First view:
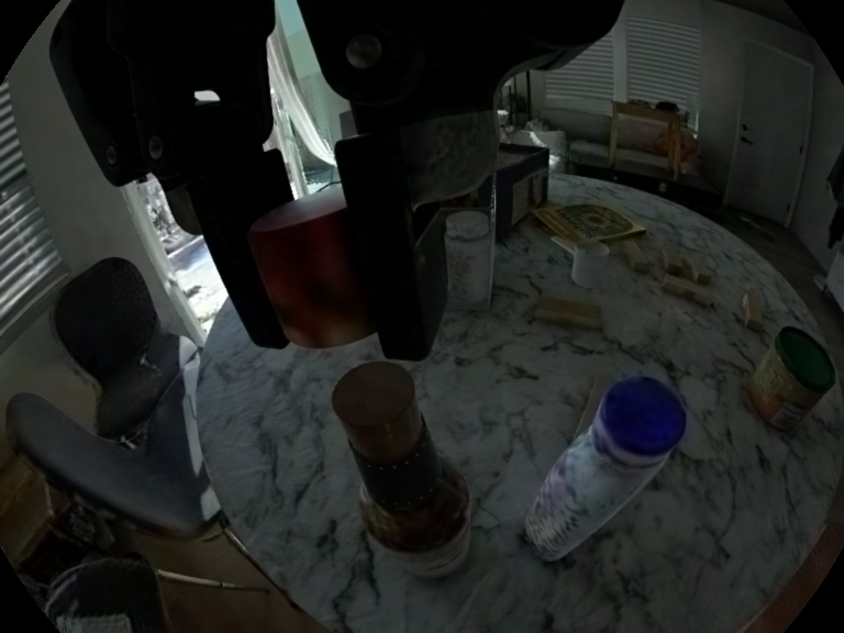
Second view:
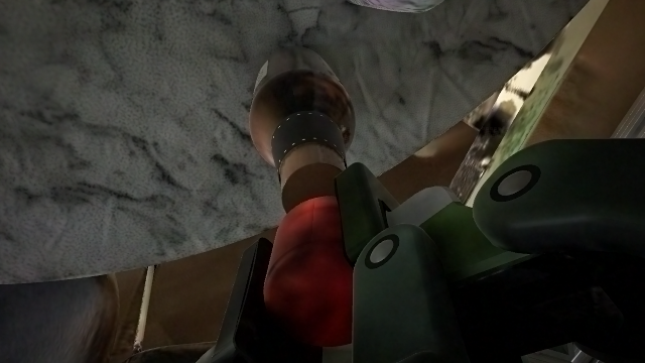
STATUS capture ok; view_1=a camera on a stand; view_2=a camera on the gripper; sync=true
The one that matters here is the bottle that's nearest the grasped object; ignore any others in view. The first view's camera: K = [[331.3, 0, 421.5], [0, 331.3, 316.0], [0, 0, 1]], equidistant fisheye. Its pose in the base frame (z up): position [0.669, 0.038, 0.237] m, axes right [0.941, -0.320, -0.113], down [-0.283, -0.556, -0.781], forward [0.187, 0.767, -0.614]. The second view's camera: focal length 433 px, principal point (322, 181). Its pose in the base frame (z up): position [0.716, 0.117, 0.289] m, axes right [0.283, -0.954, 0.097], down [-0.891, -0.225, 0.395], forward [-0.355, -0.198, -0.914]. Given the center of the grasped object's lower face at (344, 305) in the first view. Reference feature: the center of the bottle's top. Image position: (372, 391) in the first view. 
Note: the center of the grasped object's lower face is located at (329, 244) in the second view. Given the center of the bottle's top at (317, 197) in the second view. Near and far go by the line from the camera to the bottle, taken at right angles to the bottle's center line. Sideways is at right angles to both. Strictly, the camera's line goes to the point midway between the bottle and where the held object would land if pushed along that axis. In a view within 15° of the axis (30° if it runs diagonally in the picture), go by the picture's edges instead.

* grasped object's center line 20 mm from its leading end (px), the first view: (313, 207)
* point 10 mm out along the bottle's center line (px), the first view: (362, 363)
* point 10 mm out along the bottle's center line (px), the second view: (321, 212)
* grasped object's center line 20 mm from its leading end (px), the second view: (332, 300)
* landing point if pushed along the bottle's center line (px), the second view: (319, 196)
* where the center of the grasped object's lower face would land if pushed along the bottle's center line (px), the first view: (373, 392)
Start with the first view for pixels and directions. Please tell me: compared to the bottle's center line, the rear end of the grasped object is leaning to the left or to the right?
left
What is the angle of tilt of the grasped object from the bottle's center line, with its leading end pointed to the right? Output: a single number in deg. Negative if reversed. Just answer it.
1.9
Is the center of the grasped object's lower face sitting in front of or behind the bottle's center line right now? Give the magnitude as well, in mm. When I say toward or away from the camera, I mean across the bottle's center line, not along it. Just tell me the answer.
in front, 0.4 mm
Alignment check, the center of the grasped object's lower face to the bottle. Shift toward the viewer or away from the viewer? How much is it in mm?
away, 0.4 mm
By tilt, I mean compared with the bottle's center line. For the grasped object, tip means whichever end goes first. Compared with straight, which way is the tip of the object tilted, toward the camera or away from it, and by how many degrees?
Toward the camera, 4.4°
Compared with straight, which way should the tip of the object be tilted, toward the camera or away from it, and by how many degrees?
Away from the camera, 4.4°
